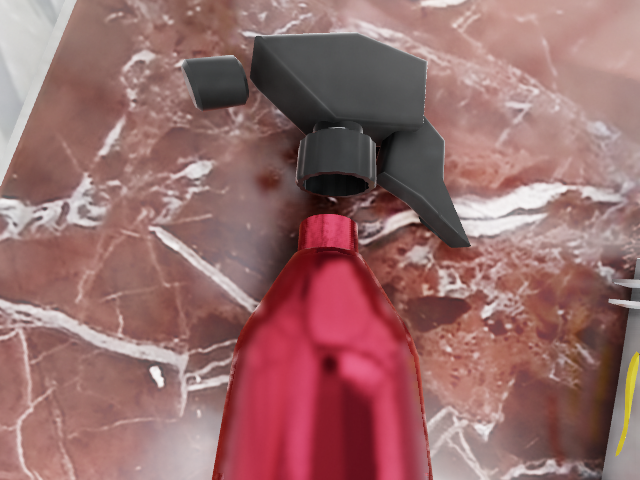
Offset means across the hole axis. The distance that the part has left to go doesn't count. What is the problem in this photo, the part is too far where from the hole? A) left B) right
A
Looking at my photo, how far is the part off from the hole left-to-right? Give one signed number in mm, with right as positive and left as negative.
-1.9 mm
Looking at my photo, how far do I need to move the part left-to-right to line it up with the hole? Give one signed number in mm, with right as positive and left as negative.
+1.9 mm
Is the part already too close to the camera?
No
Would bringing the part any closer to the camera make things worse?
No
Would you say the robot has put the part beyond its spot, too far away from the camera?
Yes
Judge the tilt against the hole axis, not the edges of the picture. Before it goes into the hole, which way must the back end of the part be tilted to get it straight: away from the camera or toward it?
The back end must be tilted 18.2° away from the camera.
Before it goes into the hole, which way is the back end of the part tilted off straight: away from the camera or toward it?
The back end is tilted 18.2° toward the camera.
